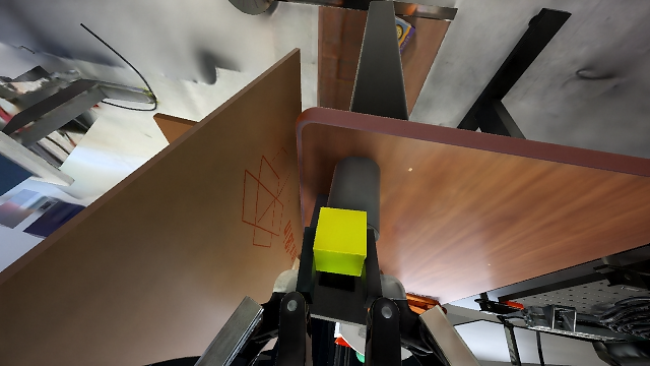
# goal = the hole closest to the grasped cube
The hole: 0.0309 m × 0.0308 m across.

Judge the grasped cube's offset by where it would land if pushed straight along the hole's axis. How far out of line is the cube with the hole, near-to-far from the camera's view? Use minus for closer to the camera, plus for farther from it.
-2.8 mm

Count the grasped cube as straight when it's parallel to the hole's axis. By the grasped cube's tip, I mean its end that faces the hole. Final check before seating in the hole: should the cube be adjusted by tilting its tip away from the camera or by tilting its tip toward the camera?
It should be adjusted by tilting its tip 5° away from the camera.

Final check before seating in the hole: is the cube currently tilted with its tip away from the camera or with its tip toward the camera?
It is tilted with its tip 5° toward the camera.

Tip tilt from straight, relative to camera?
5° toward the camera.

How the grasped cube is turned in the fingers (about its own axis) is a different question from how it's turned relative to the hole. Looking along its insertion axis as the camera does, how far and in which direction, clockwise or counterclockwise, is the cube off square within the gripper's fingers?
It's 5° clockwise off square in the fingers.

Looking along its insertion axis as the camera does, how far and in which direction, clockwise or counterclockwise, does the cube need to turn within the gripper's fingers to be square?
It needs to turn 5° counterclockwise in the fingers.

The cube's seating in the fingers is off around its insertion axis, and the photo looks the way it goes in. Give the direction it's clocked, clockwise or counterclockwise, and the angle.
clockwise, 5°
